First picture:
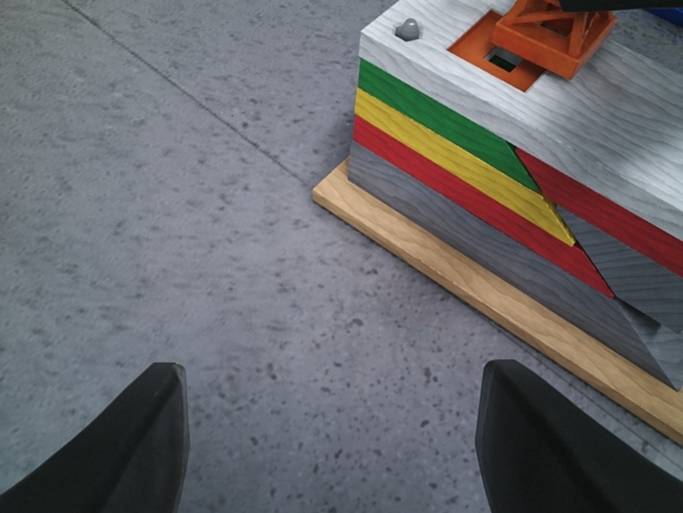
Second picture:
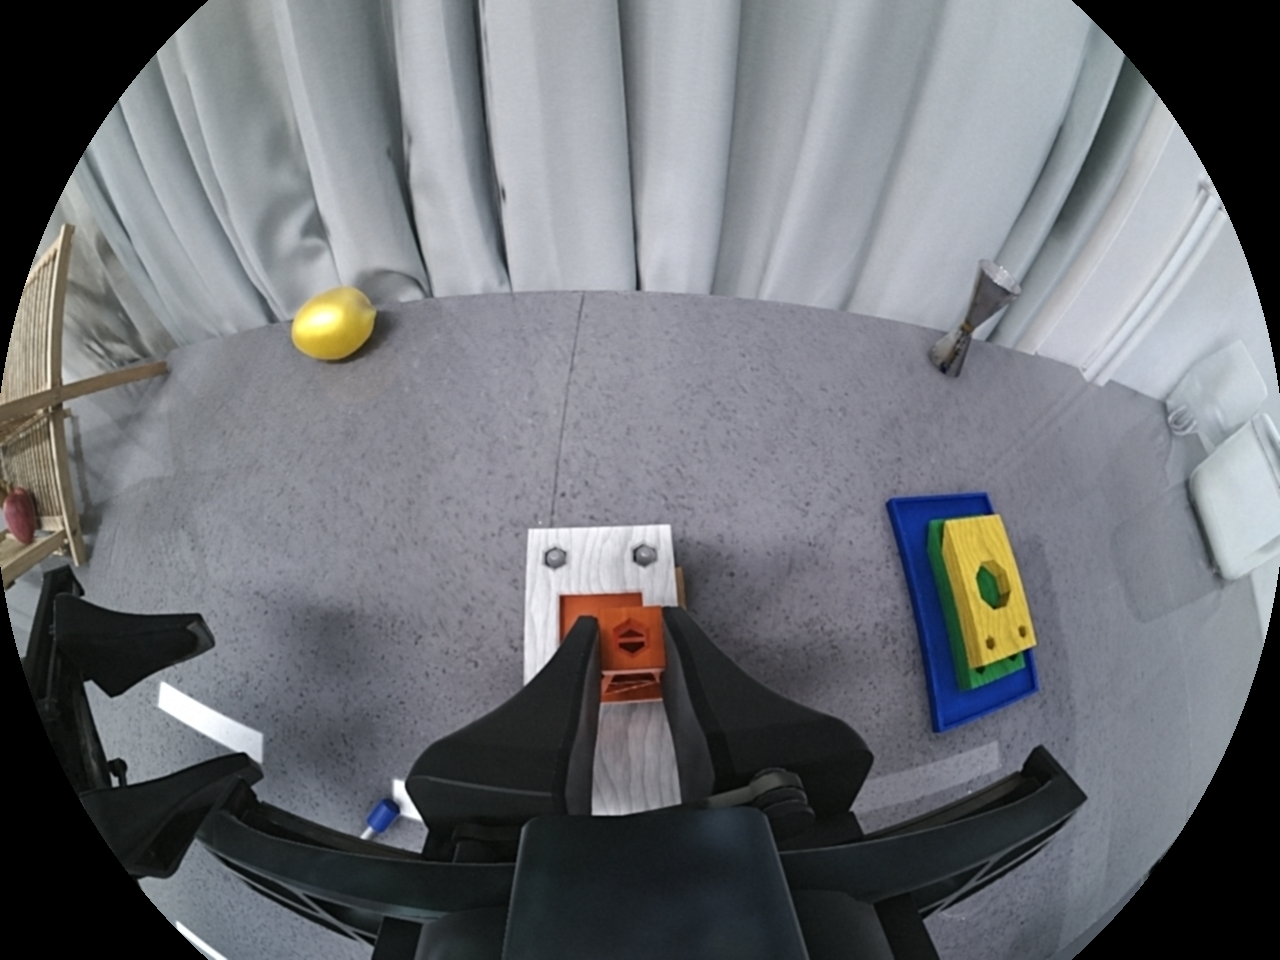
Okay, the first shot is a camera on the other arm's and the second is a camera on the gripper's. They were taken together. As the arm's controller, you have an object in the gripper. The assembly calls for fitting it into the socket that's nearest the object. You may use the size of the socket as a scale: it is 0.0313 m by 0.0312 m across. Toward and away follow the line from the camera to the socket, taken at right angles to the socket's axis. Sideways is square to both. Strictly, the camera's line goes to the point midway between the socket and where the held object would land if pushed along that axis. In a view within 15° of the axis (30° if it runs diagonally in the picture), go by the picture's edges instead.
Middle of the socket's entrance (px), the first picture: (508, 45)
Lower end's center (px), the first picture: (550, 40)
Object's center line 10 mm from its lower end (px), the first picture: (559, 14)
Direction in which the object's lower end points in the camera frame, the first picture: [-0.03, 0.57, 0.82]
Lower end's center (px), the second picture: (630, 660)
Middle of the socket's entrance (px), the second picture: (601, 633)
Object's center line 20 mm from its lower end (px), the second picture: (631, 650)
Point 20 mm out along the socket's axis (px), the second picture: (598, 622)
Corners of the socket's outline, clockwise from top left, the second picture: (557, 592), (643, 589), (649, 675), (557, 678)
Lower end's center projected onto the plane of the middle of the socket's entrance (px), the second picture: (630, 660)
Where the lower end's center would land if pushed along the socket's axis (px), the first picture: (548, 45)
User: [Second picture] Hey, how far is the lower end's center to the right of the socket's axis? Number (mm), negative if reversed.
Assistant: +10.5
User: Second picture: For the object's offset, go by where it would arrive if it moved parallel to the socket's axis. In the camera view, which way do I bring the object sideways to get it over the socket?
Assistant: To the left
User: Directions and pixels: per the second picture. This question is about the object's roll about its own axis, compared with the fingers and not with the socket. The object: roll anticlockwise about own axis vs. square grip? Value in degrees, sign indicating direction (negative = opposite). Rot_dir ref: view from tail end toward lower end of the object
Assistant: +1
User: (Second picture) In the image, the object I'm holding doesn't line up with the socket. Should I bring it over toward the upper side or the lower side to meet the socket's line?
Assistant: upper
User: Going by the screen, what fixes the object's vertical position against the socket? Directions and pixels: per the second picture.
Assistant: Bring it higher
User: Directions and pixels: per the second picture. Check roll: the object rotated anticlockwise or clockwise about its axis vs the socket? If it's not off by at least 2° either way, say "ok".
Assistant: ok
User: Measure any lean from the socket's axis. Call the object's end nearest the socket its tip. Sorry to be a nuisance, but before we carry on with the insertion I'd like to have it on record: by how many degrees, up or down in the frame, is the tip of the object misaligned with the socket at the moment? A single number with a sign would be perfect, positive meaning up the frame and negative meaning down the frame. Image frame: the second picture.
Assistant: -2°
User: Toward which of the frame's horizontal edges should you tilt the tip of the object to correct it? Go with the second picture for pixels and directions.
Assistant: Toward the top edge
